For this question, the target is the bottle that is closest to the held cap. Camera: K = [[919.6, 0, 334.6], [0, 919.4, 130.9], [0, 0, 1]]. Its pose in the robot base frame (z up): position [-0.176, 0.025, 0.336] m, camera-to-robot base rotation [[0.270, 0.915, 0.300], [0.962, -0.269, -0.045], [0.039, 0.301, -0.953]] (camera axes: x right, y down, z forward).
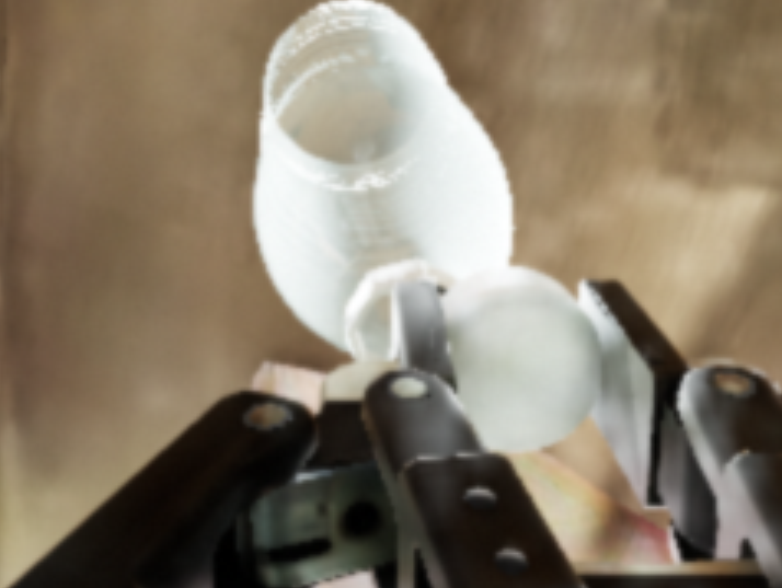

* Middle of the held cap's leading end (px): [504, 345]
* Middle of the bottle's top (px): [414, 338]
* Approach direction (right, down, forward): [-0.04, -0.30, 0.95]
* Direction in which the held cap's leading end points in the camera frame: [-0.01, -0.15, 0.99]
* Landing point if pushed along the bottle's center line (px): [498, 331]

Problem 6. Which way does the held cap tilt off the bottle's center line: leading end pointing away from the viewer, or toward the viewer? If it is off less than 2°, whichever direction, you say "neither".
Away

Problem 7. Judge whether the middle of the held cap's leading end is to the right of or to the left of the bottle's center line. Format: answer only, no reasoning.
Right

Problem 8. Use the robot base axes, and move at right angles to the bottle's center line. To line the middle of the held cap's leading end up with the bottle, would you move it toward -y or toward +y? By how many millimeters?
-y, 15 mm

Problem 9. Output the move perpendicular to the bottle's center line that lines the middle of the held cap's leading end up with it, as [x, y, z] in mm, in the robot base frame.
[-3.1, -15.3, 0.0]

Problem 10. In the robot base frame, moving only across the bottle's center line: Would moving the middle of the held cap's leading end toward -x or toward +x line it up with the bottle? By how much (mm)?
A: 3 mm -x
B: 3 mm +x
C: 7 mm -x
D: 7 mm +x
A

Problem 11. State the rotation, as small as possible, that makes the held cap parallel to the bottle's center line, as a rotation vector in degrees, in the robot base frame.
[1, 9, 0]
